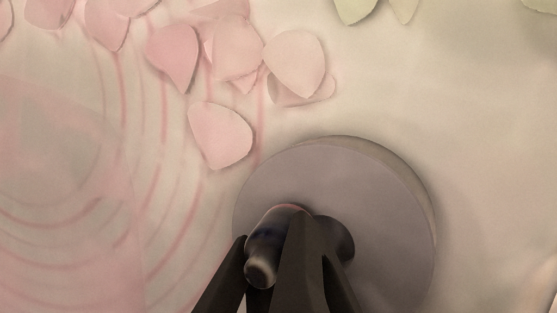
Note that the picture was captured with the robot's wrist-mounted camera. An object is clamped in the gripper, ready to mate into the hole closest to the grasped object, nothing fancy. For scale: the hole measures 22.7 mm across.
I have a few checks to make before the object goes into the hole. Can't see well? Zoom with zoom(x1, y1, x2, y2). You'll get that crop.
zoom(220, 113, 420, 313)
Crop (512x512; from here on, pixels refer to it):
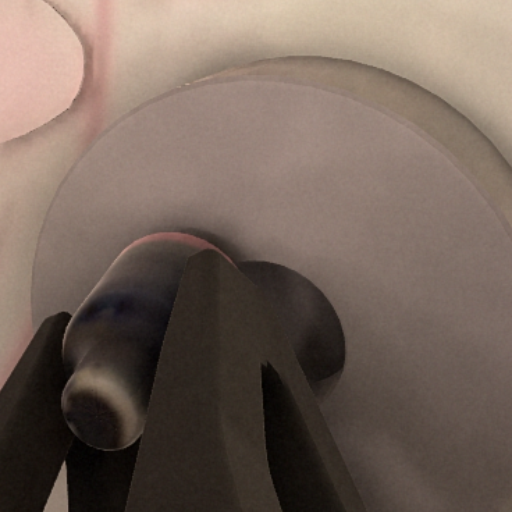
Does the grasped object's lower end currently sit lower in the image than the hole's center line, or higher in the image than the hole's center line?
higher
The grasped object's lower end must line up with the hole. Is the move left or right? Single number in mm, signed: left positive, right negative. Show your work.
Leading end at (178, 303), hole at (263, 340)
Gap along the axis ≈ 3.9 mm
Pushed straight in, it lands at (188, 293)
Its miss has a component of 75.9 px left
Scale that way ≈ 6.92 px/mm
Offset = 75.9 / 6.92 = 11.0 mm
Answer: -11.0
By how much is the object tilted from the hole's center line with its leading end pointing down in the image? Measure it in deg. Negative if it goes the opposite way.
-3
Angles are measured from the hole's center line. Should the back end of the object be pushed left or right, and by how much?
Left, 5°
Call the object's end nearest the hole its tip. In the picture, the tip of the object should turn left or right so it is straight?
right
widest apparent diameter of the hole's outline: 170 px
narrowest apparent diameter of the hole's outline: 147 px
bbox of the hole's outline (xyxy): [186, 260, 344, 419]
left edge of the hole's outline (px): (185, 328)
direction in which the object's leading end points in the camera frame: [0.30, -0.21, 0.93]
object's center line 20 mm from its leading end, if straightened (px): (118, 357)
